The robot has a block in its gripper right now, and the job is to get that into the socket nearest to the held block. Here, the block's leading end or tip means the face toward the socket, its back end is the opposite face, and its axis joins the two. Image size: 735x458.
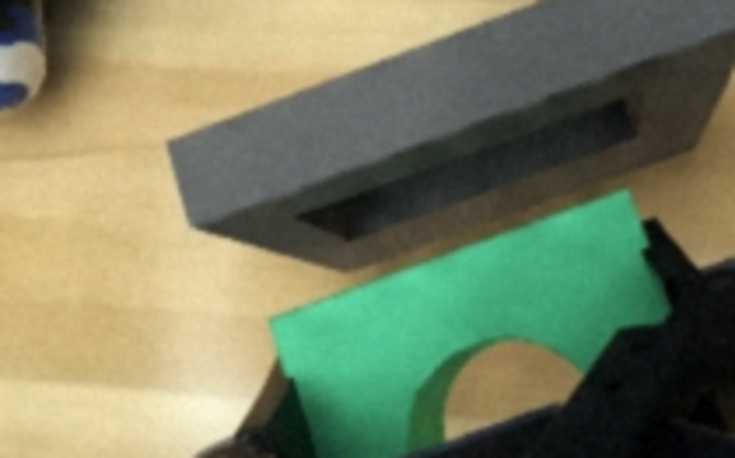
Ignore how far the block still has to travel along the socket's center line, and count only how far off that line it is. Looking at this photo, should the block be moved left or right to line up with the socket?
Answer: It should be moved right.
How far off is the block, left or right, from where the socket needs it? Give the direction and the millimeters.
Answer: 10.4 mm left
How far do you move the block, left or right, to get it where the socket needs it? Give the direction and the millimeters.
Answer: 10.4 mm right
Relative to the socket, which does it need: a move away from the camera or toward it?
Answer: away
